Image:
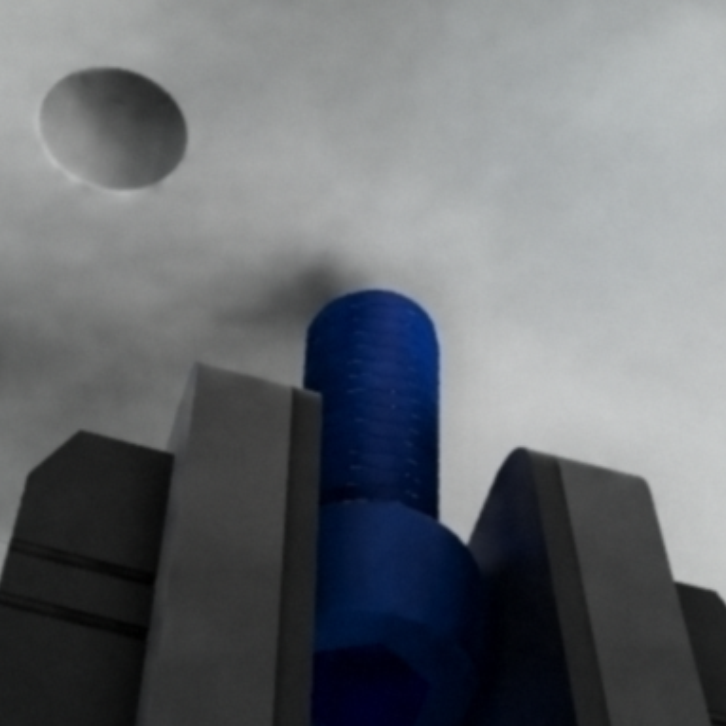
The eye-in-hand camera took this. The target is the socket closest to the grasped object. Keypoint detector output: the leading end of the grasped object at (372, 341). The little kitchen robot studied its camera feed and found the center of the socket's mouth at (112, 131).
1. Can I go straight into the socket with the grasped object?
No. Tilt the grasped object's back end 2.2 degrees left, pivoting on its leading end. Move the grasped object 17.9 mm left and 7.9 mm towards the camera. Then slide it straight in.

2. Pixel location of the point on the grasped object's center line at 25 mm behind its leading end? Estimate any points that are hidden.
(361, 648)

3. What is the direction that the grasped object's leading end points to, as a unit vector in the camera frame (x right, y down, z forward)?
[0.06, -0.68, 0.73]

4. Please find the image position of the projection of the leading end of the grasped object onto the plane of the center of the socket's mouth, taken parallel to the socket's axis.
(378, 282)
